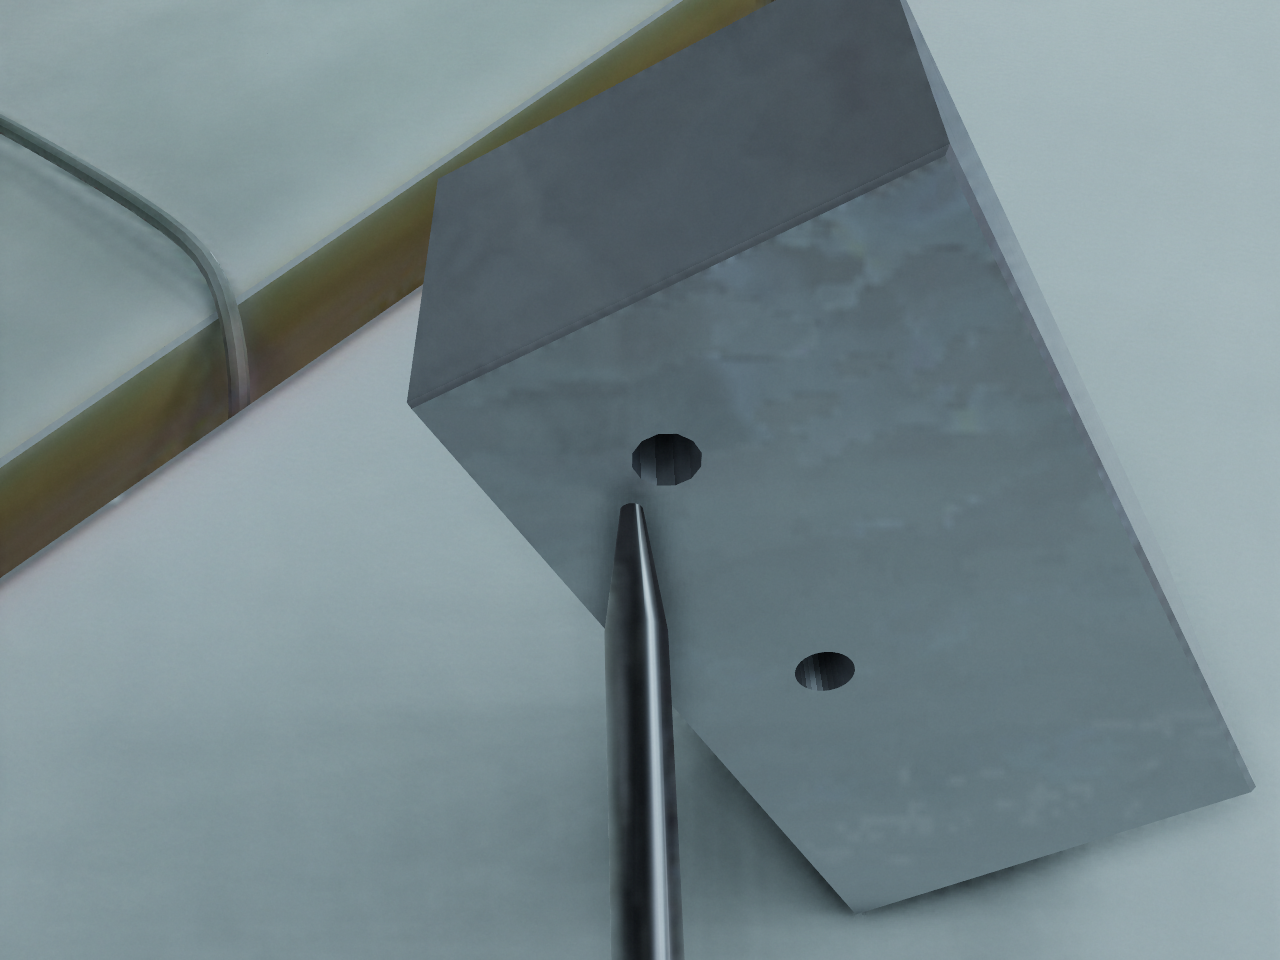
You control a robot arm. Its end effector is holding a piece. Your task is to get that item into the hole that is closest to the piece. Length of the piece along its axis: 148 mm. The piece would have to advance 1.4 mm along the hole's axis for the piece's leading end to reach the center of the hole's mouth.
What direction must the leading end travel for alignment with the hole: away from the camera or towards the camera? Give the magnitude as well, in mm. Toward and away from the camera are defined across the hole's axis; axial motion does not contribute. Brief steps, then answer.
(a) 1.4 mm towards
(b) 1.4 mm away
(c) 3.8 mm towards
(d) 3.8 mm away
Leading end at (631, 509), hole at (666, 460)
Gap along the axis ≈ 1.4 mm
Pushed straight in, it lands at (631, 497)
Its miss has a component of 36.0 px away from the camera
Scale that way ≈ 9.52 px/mm
Offset = 36.0 / 9.52 = 3.8 mm
Answer: c
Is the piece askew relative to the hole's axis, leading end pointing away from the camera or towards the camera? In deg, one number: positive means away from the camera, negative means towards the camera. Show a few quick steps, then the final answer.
Leading end at (631, 509)
30 mm back along its center line: (644, 883)
If it were straight, that would be at (642, 840)
The difference has a component of 50.2 px away from the camera
At about 8.77 px/mm, that's 50.2 / 8.77 = 5.7 mm
Its tail end leans asin(5.7 / 30) = 11° that way, so its leading end points towards the camera
Answer: -11
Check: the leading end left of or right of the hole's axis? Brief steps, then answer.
Leading end at (631, 509), hole at (666, 460)
Gap along the axis ≈ 1.4 mm
Pushed straight in, it lands at (631, 497)
Its miss has a component of 37.1 px left
Scale that way ≈ 12.94 px/mm
Offset = 37.1 / 12.94 = 2.9 mm
Answer: left
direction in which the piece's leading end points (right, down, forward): [-0.03, -0.80, 0.59]
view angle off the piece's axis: 55°
